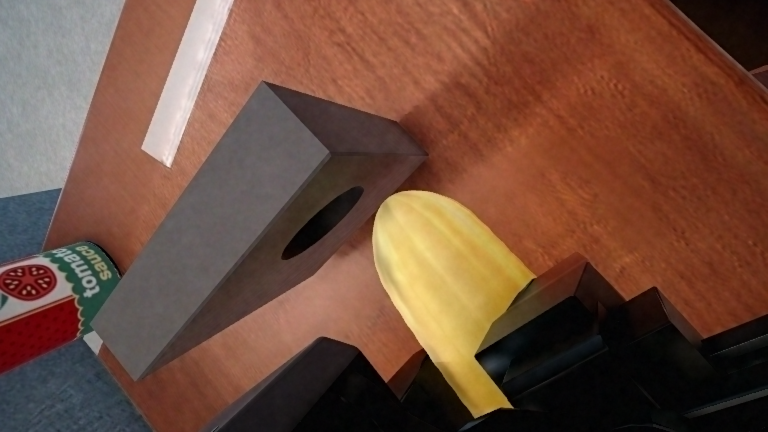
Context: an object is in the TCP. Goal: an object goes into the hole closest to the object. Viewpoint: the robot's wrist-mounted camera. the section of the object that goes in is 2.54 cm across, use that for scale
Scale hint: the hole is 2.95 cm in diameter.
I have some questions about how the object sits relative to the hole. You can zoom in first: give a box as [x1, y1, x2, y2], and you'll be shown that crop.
[130, 0, 550, 420]
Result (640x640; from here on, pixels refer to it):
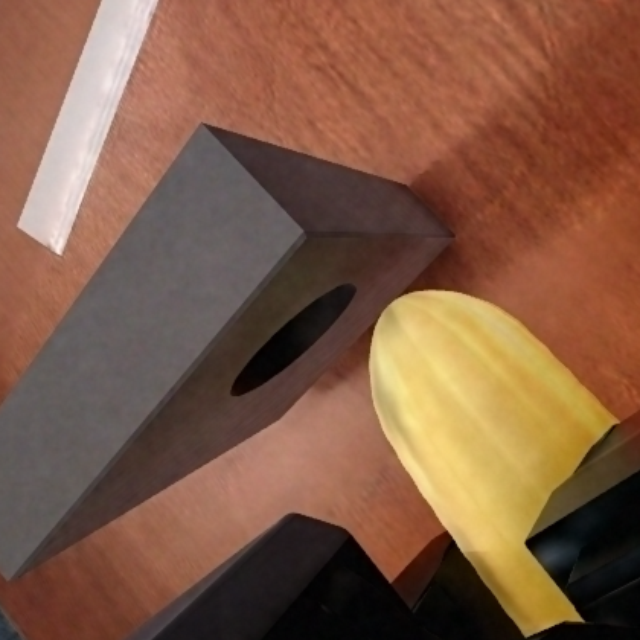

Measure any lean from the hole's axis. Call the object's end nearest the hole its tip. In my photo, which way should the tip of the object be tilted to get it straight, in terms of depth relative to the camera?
Toward the camera

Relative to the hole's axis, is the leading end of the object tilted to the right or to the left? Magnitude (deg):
right, 3 degrees

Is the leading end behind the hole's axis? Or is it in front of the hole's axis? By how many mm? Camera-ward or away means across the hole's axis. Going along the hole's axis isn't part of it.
in front, 14.7 mm

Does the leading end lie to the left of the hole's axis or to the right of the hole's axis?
right

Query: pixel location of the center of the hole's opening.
(296, 339)

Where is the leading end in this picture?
(391, 303)

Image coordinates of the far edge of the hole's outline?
(310, 347)

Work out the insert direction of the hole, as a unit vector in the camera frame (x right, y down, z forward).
[-0.68, -0.72, 0.11]

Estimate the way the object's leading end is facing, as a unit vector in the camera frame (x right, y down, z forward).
[-0.64, -0.76, 0.15]

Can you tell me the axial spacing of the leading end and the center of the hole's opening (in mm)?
9.1 mm

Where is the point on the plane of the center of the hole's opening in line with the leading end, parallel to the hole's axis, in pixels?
(352, 262)

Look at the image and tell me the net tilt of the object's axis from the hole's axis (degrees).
4 degrees
